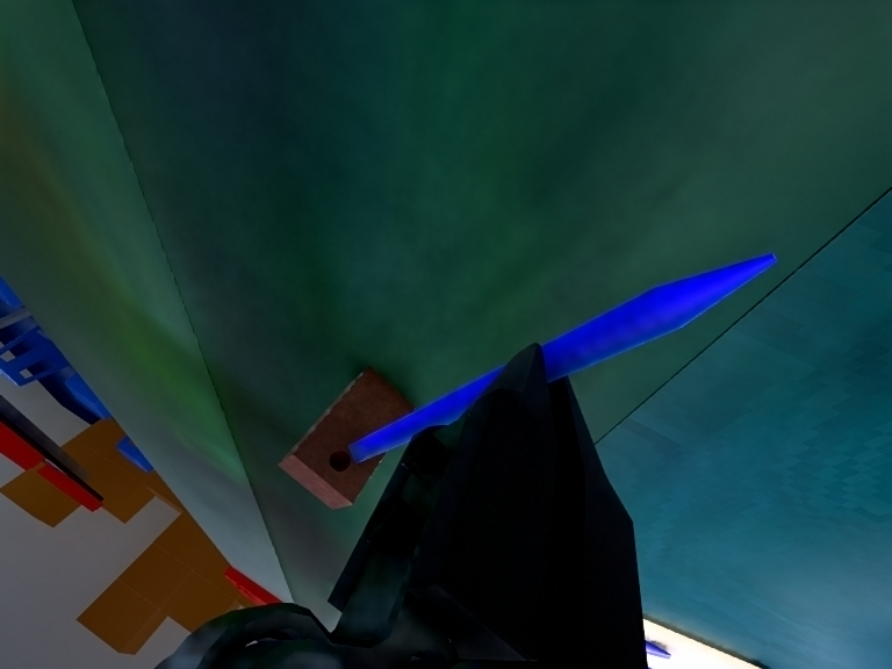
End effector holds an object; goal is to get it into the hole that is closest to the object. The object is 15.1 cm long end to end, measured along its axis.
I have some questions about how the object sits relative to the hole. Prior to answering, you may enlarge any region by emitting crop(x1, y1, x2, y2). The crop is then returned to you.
crop(290, 400, 410, 520)
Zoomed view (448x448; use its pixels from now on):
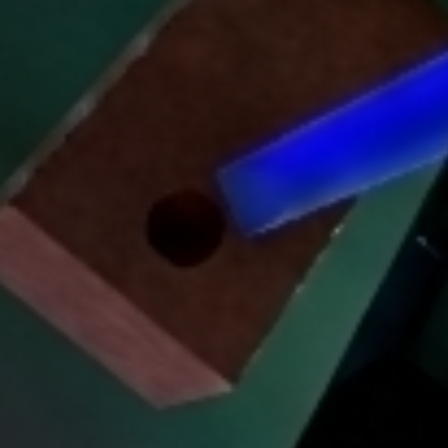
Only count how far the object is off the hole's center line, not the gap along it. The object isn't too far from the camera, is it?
Yes, it is.
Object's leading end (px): [232, 204]
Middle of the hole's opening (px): [186, 226]
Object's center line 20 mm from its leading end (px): [309, 168]
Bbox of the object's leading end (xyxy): [212, 169, 251, 239]
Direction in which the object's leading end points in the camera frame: [-0.59, 0.42, 0.69]
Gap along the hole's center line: 9 mm
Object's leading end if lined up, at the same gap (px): [214, 212]
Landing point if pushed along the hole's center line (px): [203, 218]
